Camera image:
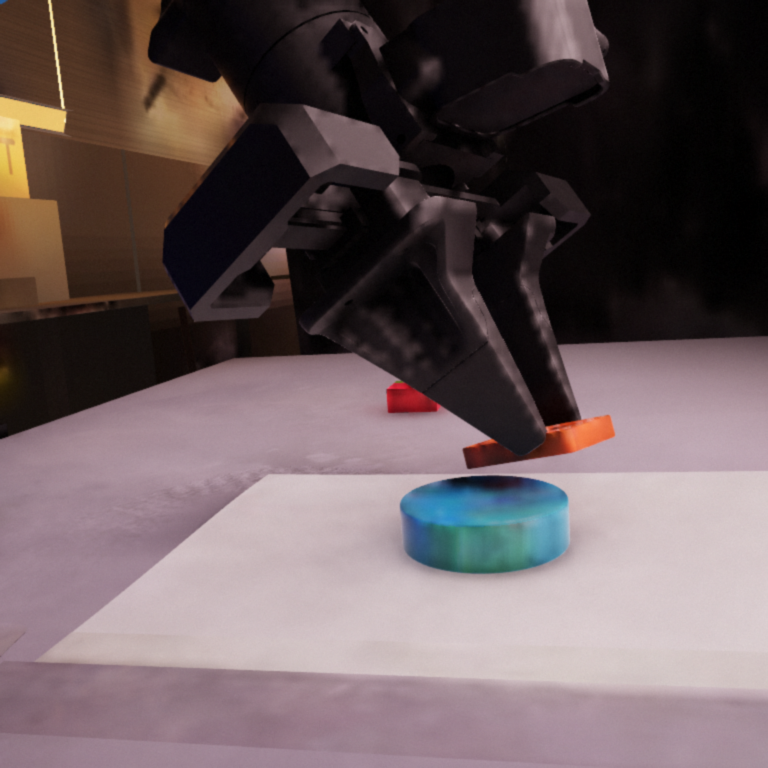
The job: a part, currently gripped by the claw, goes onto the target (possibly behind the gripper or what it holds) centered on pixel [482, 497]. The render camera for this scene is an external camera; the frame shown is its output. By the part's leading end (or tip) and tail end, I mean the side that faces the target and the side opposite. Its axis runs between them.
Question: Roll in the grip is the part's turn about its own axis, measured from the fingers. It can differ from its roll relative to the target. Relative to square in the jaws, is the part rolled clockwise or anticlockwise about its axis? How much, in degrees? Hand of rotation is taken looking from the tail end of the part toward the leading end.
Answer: Clockwise, 13°
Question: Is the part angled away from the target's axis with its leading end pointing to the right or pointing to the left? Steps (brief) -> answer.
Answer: Leading end at (539, 453)
10 mm back along its center line: (531, 423)
If it were straight, that would be at (538, 422)
The difference has a component of 6.4 px to the left
At about 3.16 px/mm, that's 6.4 / 3.16 = 2.0 mm
Its tail end leans asin(2.0 / 10) = 12° that way, so its leading end points to the right
Final answer: Right
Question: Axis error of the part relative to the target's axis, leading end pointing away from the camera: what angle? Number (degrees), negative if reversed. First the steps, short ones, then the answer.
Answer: If it were straight, the part would be seen about 76° from end-on
It's seen about 85° from end-on
Its tail end leans 85 - 76 = 9° further from the camera, so its leading end points nearer to the camera
Final answer: -9
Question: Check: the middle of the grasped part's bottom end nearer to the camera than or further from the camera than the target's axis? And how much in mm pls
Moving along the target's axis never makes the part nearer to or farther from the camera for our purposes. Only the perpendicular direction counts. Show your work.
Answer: Leading end at (539, 453), target at (482, 497)
Gap along the axis ≈ 9.7 mm
Pushed straight on, it lands at (540, 482)
Its miss has a component of 13.8 px further from the camera
Scale that way ≈ 0.93 px/mm
Offset = 13.8 / 0.93 = 14.8 mm
Final answer: Further, 14.8 mm
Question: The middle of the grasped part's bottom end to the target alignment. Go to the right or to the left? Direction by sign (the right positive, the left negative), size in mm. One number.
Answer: -18.3
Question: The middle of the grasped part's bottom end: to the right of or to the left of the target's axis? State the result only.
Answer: Right
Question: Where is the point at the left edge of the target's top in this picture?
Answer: (399, 499)
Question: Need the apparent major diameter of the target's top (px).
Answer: 169 px
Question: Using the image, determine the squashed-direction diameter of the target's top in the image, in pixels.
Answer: 51 px
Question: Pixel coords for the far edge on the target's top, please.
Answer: (484, 474)
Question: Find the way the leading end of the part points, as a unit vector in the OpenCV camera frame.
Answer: [0.24, 0.97, -0.04]
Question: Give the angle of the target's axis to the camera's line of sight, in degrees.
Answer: 73°
